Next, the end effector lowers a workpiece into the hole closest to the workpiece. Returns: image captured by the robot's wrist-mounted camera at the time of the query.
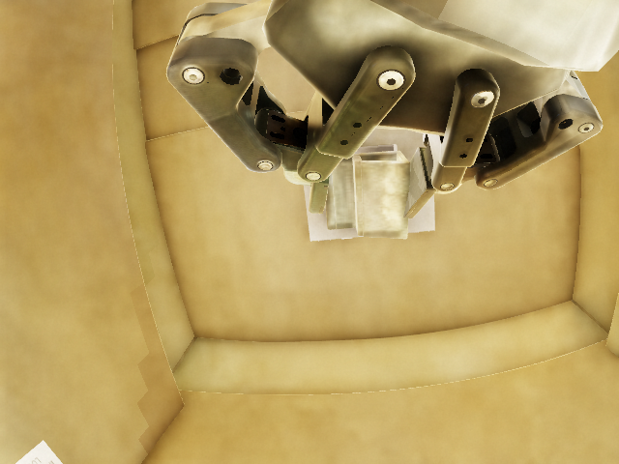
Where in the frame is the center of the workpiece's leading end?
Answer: (362, 190)
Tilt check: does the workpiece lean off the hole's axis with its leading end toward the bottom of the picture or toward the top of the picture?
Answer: Up
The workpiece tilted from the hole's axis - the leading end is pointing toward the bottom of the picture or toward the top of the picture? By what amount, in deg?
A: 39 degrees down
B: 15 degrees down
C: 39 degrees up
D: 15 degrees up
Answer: D
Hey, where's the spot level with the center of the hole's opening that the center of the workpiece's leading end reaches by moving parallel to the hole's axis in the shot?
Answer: (360, 185)
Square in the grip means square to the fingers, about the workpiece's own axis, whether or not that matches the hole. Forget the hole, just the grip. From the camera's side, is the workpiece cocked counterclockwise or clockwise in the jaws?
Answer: counterclockwise
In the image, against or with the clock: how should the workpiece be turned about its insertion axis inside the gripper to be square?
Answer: with the clock
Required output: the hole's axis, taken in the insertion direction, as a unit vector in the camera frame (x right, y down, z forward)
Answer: [0.09, -0.29, 0.95]
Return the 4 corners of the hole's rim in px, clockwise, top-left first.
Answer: (323, 150), (396, 144), (401, 216), (331, 222)
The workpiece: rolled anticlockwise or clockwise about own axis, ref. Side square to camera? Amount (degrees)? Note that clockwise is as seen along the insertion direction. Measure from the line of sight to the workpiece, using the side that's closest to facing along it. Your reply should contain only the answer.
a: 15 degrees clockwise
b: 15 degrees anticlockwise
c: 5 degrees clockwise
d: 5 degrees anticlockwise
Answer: a
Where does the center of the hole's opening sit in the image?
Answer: (363, 183)
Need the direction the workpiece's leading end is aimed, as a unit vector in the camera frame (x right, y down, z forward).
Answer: [0.01, -0.53, 0.85]
